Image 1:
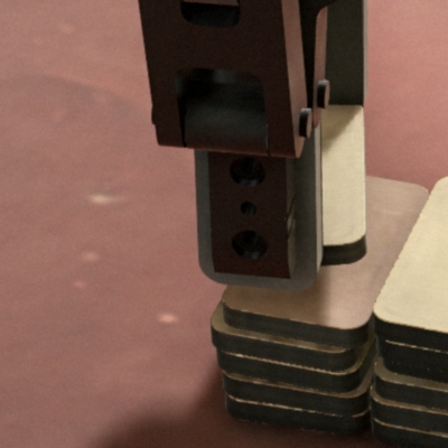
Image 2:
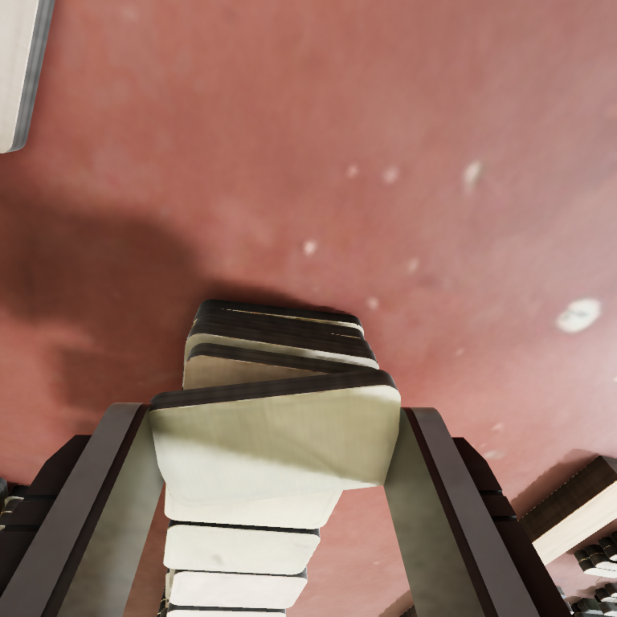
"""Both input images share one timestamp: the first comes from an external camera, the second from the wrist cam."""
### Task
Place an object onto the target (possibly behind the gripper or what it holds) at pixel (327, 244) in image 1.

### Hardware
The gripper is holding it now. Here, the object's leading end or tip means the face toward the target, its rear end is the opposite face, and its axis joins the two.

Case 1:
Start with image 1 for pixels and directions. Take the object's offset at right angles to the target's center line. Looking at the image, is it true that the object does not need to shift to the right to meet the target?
No
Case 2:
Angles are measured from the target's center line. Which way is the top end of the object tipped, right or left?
It's tipped left.
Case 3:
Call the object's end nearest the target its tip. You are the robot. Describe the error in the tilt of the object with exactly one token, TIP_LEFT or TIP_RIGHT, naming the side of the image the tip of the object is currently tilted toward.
TIP_RIGHT
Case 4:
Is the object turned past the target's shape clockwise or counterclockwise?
counterclockwise
